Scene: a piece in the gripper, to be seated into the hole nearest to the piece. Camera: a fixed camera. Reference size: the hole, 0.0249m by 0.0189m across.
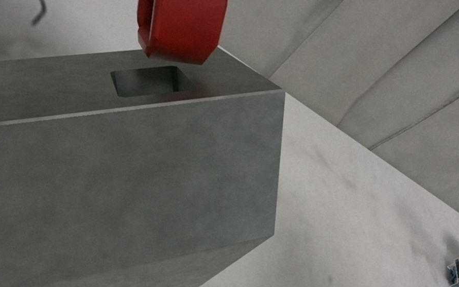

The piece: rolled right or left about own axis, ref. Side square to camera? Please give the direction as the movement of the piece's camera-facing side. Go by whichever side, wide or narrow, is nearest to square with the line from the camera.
Right

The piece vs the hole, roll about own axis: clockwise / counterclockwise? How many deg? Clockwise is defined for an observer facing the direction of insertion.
2° counterclockwise

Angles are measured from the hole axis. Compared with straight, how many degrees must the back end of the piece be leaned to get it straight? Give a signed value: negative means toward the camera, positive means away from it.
+5°

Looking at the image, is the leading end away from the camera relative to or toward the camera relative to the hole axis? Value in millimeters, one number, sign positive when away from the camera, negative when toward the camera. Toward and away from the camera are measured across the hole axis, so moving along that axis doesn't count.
+1.2

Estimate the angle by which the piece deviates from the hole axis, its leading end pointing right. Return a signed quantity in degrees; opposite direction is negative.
-14

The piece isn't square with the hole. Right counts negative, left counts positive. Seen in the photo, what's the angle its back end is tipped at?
-14°
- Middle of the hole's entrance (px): [150, 79]
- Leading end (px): [171, 55]
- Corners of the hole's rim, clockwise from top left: [109, 71], [175, 65], [198, 89], [118, 98]
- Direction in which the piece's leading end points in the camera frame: [-0.23, 0.79, 0.57]
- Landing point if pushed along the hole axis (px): [173, 77]
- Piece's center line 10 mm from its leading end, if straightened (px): [168, 12]
